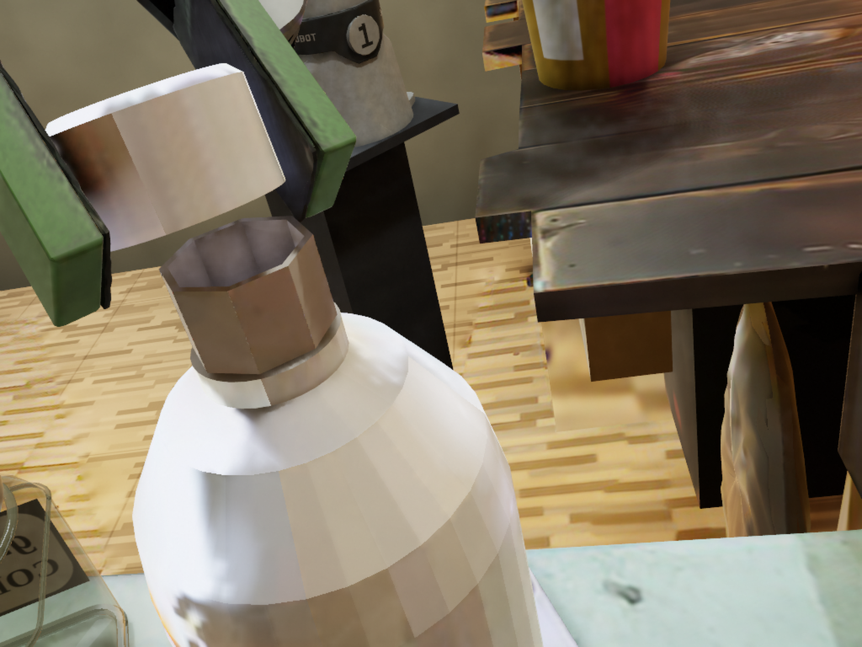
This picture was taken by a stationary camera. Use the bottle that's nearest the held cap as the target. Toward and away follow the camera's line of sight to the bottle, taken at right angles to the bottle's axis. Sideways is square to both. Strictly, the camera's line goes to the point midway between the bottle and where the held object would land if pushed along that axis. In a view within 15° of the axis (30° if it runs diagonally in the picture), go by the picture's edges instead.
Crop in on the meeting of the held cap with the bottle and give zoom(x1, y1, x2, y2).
zoom(40, 10, 380, 350)
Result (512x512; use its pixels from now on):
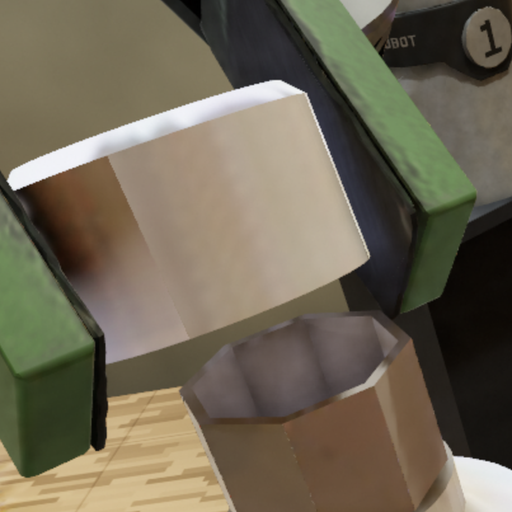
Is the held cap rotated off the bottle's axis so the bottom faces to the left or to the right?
Right
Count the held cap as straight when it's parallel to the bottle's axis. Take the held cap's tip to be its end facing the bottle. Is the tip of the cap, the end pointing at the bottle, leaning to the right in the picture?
Yes
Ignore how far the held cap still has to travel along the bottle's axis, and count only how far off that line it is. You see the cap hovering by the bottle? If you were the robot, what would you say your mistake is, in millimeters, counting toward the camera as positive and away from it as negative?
+1 mm
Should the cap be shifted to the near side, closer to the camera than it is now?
No
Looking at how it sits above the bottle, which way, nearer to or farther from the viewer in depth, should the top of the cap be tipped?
Toward the viewer
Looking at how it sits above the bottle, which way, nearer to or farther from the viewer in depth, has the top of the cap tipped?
Away from the viewer
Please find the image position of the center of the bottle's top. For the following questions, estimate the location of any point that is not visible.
x=294, y=364
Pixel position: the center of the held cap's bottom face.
x=229, y=308
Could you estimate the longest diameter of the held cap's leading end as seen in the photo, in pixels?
307
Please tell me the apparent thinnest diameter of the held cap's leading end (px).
29
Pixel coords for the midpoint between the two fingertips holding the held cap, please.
x=263, y=334
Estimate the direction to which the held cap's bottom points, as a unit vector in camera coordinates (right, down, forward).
[0.32, 0.90, 0.31]
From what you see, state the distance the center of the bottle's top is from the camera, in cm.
14.6 cm
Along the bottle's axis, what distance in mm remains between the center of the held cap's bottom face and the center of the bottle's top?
9 mm
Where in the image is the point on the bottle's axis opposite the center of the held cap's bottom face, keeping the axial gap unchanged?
x=267, y=291
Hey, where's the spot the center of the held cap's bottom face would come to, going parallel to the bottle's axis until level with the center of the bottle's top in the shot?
x=257, y=381
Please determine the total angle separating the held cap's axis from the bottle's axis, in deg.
16
